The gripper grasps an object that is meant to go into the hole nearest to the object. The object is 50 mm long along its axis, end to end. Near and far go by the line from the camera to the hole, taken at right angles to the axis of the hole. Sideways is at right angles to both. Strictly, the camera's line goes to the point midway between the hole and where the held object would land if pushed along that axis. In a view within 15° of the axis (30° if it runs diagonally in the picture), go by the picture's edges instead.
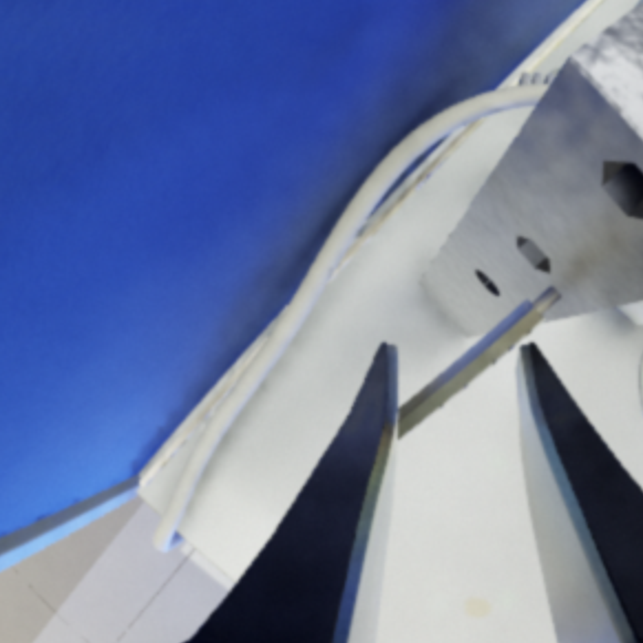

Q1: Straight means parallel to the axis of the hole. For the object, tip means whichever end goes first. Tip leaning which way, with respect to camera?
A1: Toward the camera.

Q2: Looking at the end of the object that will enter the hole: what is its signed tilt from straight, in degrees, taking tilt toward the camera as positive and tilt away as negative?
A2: 18°

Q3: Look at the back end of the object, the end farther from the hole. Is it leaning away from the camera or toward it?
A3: Away

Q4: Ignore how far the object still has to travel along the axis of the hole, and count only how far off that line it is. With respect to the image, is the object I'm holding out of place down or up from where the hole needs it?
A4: down

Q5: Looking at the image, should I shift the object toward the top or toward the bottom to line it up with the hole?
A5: Shift it toward the top of the image.
